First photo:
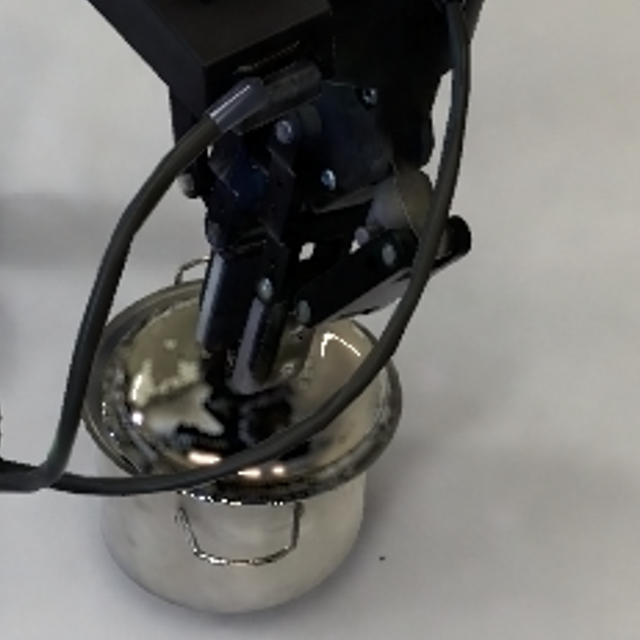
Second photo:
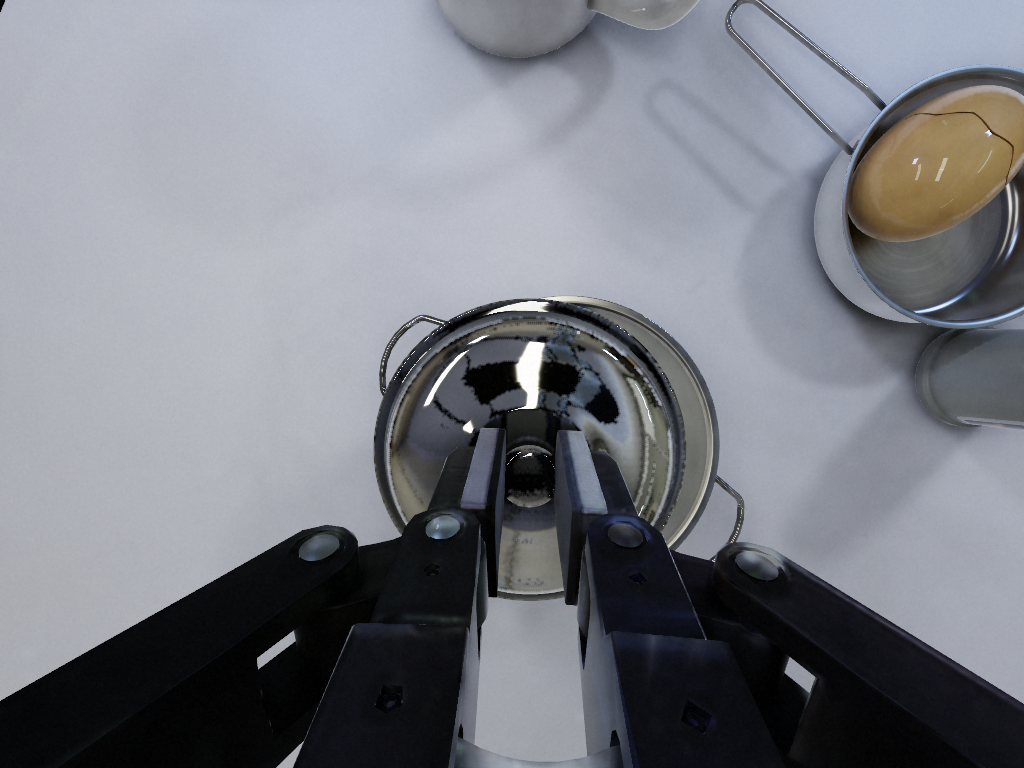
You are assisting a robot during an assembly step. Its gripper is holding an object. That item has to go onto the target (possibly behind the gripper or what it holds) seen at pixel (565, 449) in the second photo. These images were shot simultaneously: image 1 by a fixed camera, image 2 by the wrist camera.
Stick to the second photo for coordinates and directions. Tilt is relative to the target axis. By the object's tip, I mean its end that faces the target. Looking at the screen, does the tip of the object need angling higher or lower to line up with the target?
Lower

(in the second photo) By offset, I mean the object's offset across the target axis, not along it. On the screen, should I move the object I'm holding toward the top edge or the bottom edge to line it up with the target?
top

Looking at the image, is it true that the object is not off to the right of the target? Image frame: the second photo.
Yes
